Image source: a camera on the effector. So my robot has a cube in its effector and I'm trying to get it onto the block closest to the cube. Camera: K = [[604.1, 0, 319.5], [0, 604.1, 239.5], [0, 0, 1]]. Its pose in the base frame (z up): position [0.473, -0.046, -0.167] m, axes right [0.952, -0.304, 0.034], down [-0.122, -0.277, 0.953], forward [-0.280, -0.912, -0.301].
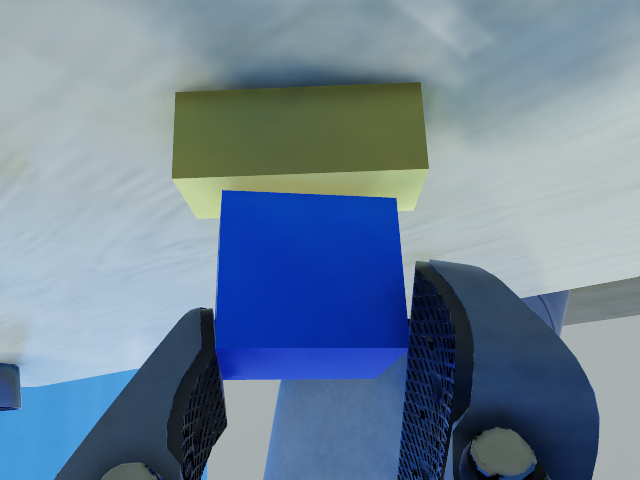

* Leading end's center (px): (301, 221)
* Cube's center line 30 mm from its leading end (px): (304, 354)
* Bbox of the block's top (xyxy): [170, 168, 429, 219]
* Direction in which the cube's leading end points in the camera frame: [-0.03, -0.91, 0.42]
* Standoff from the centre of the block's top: 5.0 mm
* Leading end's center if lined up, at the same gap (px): (303, 217)
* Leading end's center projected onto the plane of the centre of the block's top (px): (301, 200)
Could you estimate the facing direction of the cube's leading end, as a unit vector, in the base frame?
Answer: [-0.04, -0.12, -0.99]
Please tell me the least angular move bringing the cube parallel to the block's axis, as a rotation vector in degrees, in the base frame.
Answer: [7, -2, 0]
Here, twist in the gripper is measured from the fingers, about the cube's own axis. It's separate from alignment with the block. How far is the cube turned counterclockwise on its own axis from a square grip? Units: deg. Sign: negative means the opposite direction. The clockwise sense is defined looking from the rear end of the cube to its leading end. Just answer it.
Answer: -9.1
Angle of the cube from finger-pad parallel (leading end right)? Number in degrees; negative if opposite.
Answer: -0.4
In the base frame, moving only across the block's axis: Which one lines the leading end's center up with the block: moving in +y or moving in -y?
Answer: +y
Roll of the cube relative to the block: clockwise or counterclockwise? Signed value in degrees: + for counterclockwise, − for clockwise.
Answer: -9.8
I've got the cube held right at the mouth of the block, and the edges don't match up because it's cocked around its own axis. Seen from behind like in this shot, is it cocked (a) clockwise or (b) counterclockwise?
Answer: a
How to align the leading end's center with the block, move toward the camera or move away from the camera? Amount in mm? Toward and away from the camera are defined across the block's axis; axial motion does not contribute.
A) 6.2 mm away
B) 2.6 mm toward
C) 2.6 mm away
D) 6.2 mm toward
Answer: B
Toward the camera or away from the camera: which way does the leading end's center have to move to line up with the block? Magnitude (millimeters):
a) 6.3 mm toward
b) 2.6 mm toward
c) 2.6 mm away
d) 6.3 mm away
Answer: b
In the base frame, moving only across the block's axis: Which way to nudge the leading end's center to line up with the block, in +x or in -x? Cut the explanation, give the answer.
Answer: +x
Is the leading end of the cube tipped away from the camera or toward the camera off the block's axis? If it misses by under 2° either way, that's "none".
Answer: Away
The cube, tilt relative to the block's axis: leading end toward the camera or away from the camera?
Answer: Away
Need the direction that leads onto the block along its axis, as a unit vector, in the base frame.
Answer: [0.00, 0.00, -1.00]
